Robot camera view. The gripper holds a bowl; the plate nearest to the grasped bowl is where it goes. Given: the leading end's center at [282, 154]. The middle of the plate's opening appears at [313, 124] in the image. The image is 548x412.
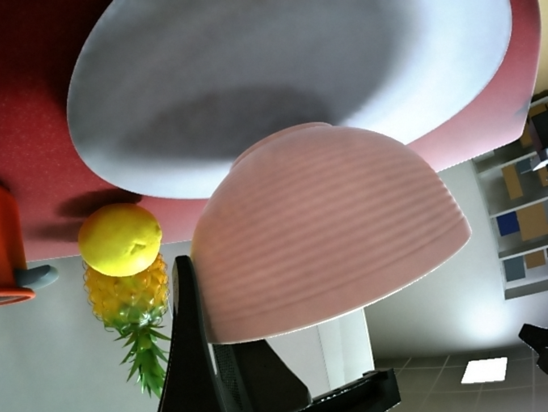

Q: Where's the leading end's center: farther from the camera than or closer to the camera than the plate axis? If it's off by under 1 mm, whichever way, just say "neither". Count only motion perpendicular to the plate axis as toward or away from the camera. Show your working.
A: Leading end at [282, 154], plate at [313, 124]
Gap along the axis ≈ 4.2 mm
Pushed straight in, it lands at [280, 147]
Its miss has a component of 12.4 px farther from the camera
Scale that way ≈ 0.74 px/mm
Offset = 12.4 / 0.74 = 16.8 mm
Final answer: Farther
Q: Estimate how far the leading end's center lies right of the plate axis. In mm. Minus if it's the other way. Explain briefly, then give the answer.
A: Leading end at [282, 154], plate at [313, 124]
Gap along the axis ≈ 4.2 mm
Pushed straight in, it lands at [280, 147]
Its miss has a component of 38.3 px left
Scale that way ≈ 1.88 px/mm
Offset = 38.3 / 1.88 = 20.4 mm
Final answer: -20.4
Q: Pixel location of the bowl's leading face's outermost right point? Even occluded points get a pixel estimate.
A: [334, 130]
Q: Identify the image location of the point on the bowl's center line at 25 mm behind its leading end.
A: [301, 194]
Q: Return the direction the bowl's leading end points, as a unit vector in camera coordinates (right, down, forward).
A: [-0.36, -0.92, 0.17]
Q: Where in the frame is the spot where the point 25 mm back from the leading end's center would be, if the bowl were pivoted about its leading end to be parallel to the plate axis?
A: [295, 196]
